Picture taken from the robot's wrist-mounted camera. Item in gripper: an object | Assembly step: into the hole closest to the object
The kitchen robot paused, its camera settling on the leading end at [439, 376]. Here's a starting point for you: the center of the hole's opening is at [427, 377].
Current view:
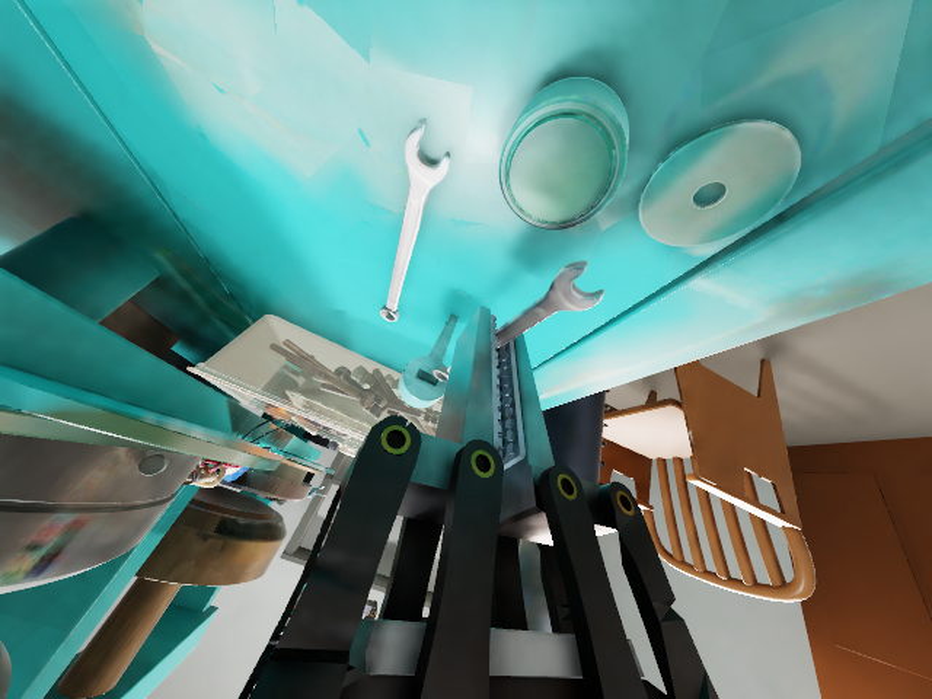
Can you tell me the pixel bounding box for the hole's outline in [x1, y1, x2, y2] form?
[415, 368, 439, 386]
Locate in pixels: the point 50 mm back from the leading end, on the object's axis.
[476, 350]
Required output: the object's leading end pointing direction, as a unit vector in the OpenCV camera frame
[-0.41, 0.32, 0.85]
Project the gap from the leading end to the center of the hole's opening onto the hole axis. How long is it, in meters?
0.0013 m
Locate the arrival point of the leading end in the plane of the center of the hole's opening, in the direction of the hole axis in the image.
[438, 376]
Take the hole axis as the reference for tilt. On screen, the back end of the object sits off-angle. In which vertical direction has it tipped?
Down
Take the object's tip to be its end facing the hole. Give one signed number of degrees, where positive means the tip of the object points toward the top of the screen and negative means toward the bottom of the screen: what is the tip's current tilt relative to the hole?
3
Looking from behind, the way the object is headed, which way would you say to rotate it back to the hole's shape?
Counterclockwise.
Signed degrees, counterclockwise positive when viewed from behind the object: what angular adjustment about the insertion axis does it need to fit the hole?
+11
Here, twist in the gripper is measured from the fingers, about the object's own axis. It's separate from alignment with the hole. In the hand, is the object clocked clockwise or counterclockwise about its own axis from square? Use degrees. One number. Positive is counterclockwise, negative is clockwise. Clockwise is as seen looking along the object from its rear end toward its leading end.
-18
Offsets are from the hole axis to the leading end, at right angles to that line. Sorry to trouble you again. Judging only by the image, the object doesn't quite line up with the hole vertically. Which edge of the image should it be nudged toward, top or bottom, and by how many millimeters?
Bottom, 1.4 mm
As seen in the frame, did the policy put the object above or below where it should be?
Above
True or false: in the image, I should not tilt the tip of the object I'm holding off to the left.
True
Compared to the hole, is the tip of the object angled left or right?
Left.
